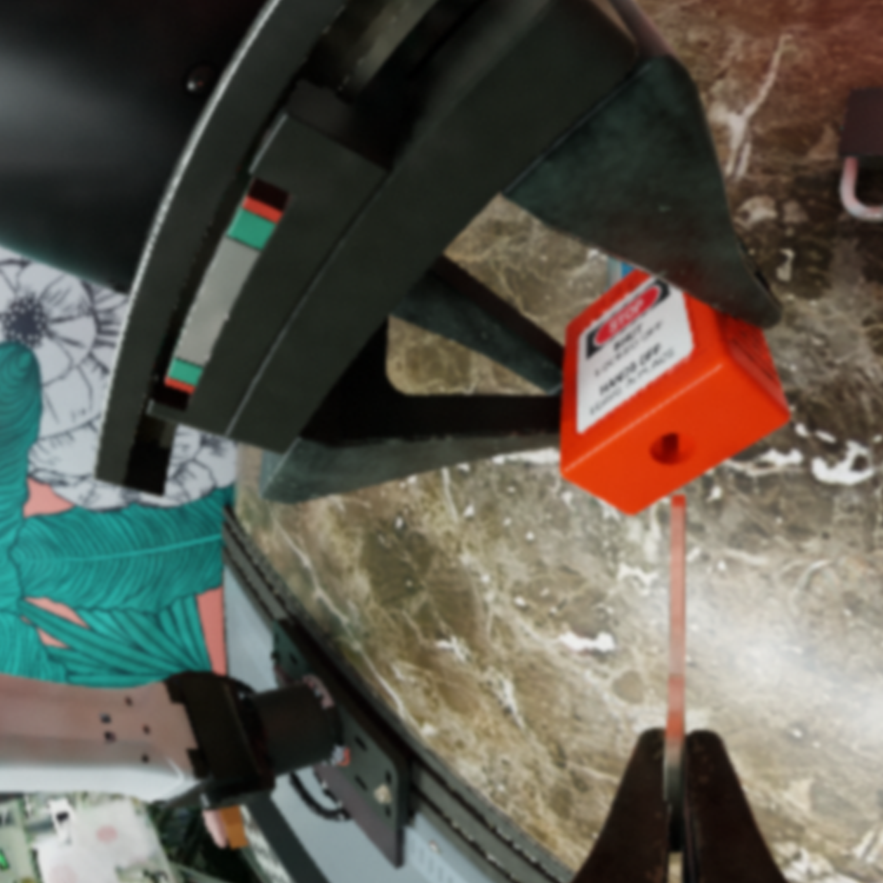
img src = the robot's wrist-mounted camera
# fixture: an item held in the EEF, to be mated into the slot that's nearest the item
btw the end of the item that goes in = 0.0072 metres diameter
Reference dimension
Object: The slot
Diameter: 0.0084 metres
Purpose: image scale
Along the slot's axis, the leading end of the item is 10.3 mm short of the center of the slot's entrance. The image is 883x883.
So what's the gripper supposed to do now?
Swing the item's back end 8.0° right and 16.9° towards the camera, pivoting on its leading end. Then push it straight in.
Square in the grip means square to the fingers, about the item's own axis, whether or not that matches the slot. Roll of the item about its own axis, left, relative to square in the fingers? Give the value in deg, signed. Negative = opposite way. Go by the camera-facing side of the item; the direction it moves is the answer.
3.1
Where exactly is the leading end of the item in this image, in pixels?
[678, 497]
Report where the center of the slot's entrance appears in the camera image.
[673, 449]
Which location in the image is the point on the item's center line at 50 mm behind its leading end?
[675, 810]
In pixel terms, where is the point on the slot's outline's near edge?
[670, 433]
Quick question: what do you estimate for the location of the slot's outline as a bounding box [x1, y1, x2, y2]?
[649, 433, 697, 465]
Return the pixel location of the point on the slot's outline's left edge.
[649, 452]
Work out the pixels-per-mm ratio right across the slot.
5.7
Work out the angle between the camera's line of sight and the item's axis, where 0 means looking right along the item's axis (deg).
70.0°
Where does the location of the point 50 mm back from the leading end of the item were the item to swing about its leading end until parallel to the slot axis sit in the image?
[722, 809]
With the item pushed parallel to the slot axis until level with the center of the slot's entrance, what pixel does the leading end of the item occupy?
[672, 451]
